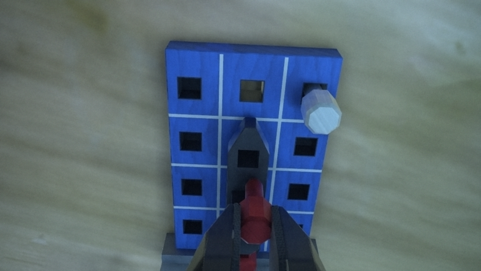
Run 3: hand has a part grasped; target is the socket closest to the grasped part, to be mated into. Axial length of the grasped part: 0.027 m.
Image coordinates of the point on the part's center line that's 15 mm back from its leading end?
(254, 207)

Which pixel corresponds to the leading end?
(253, 182)

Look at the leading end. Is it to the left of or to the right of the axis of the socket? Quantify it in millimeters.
1.8 mm right

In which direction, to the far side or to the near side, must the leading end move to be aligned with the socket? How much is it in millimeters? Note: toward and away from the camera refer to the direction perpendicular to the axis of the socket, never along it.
9.3 mm to the near side

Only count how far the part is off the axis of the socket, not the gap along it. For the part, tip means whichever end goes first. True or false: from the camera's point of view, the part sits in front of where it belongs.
False

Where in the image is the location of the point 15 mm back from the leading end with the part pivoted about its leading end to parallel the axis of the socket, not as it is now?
(254, 209)

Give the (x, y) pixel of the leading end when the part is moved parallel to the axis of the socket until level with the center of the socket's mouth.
(253, 179)

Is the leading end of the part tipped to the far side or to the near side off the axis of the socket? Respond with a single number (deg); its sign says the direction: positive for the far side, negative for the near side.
3

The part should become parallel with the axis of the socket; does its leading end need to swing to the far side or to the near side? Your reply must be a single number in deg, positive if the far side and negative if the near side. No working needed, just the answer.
-3

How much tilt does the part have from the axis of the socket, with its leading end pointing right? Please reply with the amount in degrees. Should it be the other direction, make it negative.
0

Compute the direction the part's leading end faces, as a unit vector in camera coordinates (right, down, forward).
[0.01, -0.46, 0.89]

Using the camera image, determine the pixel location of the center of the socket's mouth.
(248, 159)
